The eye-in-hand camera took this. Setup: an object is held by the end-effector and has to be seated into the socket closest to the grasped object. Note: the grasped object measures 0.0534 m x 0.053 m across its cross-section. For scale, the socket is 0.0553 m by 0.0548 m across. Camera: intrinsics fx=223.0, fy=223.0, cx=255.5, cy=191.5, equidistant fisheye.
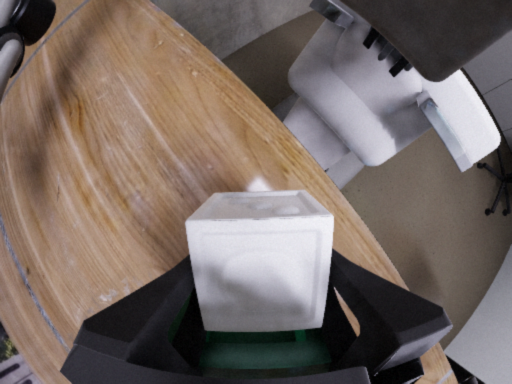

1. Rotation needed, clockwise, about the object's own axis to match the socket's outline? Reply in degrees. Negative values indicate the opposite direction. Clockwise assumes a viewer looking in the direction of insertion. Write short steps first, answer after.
Across its leading end, its midline runs from (214, 297) to (311, 294)
Matched to the socket, that would run from (214, 297) to (311, 294)
So it's rolled about 0°
Answer: 0
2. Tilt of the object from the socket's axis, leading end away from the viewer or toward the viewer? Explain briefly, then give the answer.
Leading end at (262, 297)
50 mm back along its center line: (259, 208)
If it were straight, that would be at (259, 213)
The difference has a component of 6.3 px away from the viewer
At about 0.91 px/mm, that's 6.3 / 0.91 = 6.9 mm
Its tail end leans asin(6.9 / 50) = 8° that way, so its leading end points toward the viewer
Answer: Toward
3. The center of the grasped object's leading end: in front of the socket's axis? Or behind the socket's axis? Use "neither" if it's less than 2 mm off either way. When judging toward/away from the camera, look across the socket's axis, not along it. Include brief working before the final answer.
Leading end at (262, 297), socket at (249, 302)
Gap along the axis ≈ 3.8 mm
Pushed straight in, it lands at (262, 302)
Its miss has a component of 0.9 px toward the viewer
Scale that way ≈ 1.28 px/mm
Offset = 0.9 / 1.28 = 0.7 mm
Answer: neither
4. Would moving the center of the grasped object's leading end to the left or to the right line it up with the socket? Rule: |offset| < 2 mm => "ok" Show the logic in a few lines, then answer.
Leading end at (262, 297), socket at (249, 302)
Gap along the axis ≈ 3.8 mm
Pushed straight in, it lands at (262, 302)
Its miss has a component of 13.9 px to the right
Scale that way ≈ 1.83 px/mm
Offset = 13.9 / 1.83 = 7.6 mm
Answer: Left
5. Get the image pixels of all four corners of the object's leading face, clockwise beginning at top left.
(221, 273), (303, 270), (322, 328), (204, 331)
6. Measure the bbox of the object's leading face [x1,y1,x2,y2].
[204, 270, 322, 331]
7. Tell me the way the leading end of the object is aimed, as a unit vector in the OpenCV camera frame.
[0.04, 0.98, 0.18]
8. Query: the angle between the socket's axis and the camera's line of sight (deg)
43
